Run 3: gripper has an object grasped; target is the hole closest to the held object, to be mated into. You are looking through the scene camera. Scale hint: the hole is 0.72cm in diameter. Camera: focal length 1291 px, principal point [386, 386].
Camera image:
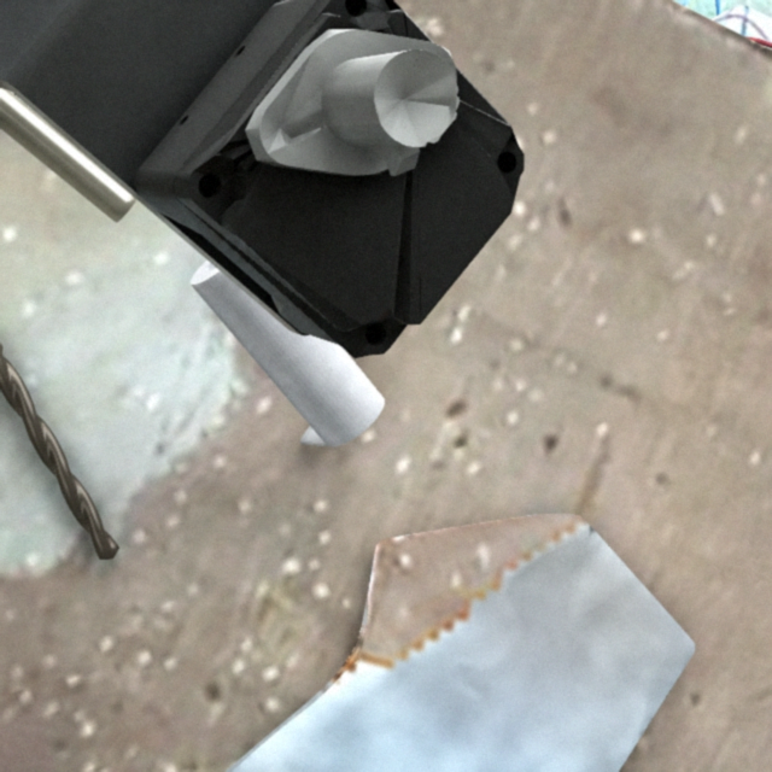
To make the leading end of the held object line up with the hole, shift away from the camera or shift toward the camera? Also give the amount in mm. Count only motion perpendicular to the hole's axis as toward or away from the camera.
Away, 5 mm

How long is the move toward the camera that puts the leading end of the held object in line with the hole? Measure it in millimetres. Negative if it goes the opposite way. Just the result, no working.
-5

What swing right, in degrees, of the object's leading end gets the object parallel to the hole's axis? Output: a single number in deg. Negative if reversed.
-11

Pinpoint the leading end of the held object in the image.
[126, 210]

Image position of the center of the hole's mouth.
[220, 259]

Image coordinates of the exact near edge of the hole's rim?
[223, 262]

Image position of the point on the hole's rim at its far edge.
[217, 256]

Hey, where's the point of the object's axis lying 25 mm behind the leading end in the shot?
[15, 118]

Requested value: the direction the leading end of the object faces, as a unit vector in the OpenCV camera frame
[0.72, 0.60, 0.34]

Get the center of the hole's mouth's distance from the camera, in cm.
25.2 cm

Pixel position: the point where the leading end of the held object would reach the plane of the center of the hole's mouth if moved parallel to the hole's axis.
[193, 288]

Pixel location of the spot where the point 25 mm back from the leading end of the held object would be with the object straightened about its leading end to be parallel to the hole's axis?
[33, 100]
